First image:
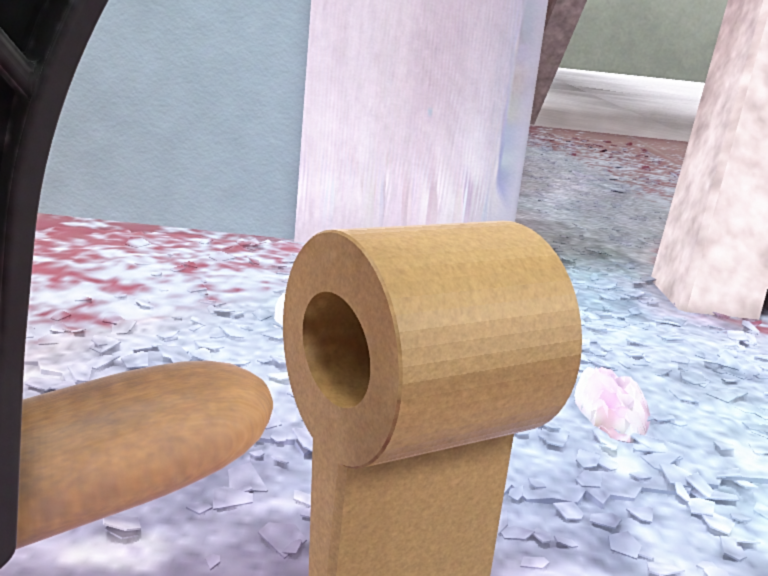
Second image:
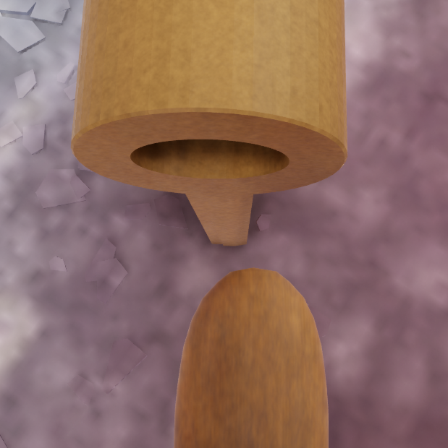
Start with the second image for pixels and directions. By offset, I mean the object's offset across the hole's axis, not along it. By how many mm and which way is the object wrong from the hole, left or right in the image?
9 mm right

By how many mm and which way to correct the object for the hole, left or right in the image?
9 mm left

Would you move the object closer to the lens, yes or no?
Yes

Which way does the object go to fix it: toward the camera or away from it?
Toward the camera, 4 mm.

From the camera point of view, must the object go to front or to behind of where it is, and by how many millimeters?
To front, 4 mm

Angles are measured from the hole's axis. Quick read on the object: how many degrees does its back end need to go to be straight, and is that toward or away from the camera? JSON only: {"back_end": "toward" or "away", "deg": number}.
{"back_end": "toward", "deg": 8.8}

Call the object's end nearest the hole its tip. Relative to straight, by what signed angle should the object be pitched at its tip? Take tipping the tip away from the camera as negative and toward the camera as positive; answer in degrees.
-8.8°

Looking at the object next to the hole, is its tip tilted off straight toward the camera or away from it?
Its tip is tilted off toward the camera.
